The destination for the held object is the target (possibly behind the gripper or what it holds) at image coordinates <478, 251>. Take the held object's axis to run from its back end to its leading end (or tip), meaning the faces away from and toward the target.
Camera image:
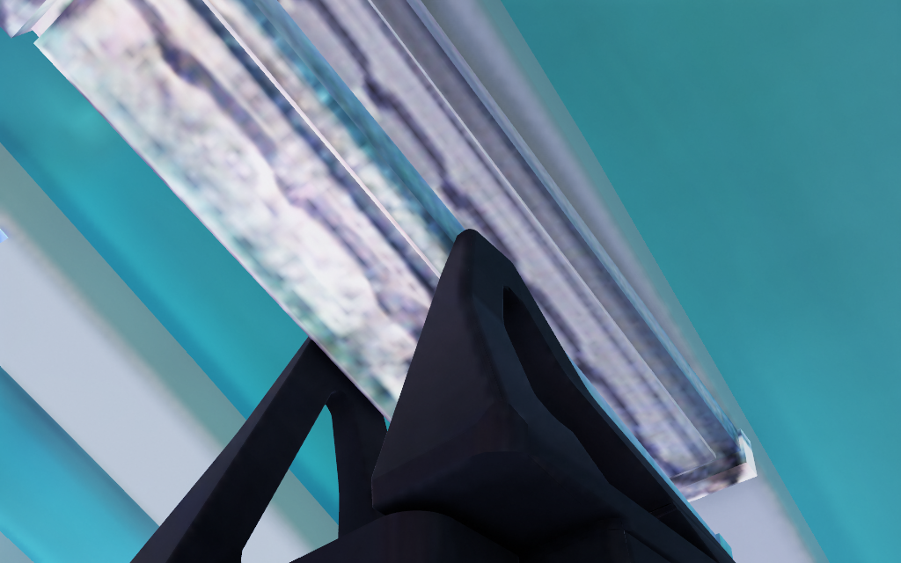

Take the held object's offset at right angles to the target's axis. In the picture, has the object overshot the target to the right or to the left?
It has overshot to the left.
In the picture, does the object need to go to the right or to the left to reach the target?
It needs to go to the right.
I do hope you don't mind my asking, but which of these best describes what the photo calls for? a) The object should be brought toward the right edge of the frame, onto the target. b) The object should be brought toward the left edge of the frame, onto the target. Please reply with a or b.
a
